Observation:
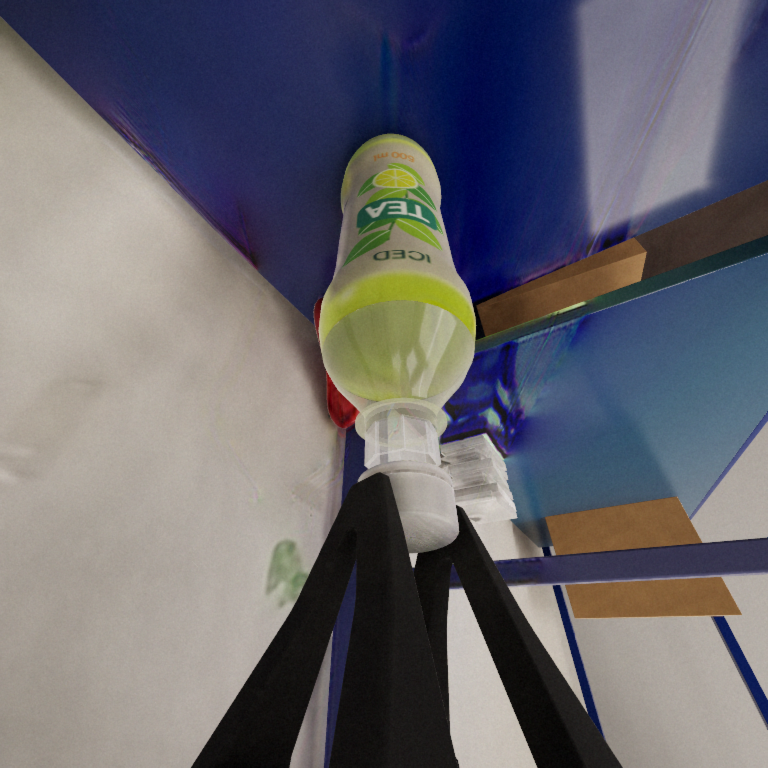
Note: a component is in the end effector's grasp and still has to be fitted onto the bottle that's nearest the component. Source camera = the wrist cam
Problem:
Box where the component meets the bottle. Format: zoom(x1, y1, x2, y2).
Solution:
zoom(290, 410, 460, 580)
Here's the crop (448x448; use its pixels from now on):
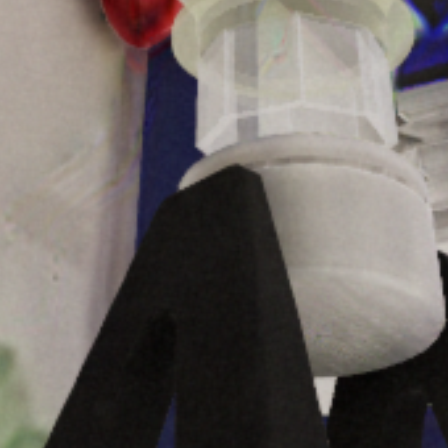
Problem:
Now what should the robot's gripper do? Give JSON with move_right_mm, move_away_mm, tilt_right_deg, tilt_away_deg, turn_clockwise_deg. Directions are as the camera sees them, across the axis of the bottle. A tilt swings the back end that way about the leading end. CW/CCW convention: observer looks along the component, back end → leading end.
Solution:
{"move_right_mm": -0.1, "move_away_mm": -4.8, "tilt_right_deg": 1, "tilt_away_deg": 9, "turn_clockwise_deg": 0}
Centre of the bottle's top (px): (297, 145)
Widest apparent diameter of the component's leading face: 250 px
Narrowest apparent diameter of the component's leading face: 124 px
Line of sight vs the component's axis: 62 degrees
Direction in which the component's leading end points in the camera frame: [0.01, -0.70, 0.72]
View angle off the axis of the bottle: 68 degrees
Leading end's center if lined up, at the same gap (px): (300, 187)
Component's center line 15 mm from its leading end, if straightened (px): (308, 332)
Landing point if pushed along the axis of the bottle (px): (299, 159)
